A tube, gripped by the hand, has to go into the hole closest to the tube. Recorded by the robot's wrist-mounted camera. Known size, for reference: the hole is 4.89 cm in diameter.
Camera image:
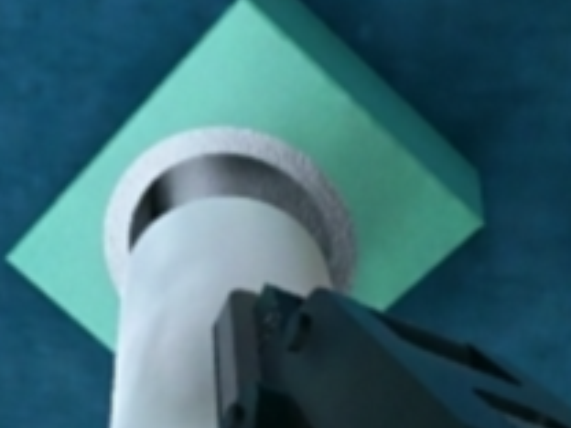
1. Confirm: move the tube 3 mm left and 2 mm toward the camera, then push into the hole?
Not yet. Tilt the tube's tail end 12° left, pivoting on its leading end. Then make that move, and slide it straight in.
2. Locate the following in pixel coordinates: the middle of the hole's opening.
(228, 251)
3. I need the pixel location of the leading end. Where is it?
(225, 292)
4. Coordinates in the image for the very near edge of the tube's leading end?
(262, 201)
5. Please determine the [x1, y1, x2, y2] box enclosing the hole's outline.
[128, 152, 331, 343]
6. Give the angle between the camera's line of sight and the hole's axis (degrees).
24°
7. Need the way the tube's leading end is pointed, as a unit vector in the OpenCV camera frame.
[-0.02, -0.45, 0.89]
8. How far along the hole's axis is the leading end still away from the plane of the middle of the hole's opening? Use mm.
17 mm
